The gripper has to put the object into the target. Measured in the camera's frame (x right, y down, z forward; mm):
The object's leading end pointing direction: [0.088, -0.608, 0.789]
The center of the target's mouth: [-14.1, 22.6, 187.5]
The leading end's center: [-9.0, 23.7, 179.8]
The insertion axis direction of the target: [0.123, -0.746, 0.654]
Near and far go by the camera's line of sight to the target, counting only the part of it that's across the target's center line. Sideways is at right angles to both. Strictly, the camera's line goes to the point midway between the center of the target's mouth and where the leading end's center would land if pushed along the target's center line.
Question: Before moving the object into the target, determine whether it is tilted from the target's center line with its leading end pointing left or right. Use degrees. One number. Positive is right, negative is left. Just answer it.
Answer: -0.1

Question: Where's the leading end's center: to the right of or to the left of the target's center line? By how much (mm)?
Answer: Right, 5.0 mm

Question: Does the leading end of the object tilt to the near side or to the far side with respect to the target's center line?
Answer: Far side

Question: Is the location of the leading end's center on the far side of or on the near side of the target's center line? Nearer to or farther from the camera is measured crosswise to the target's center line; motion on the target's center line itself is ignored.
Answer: Near side
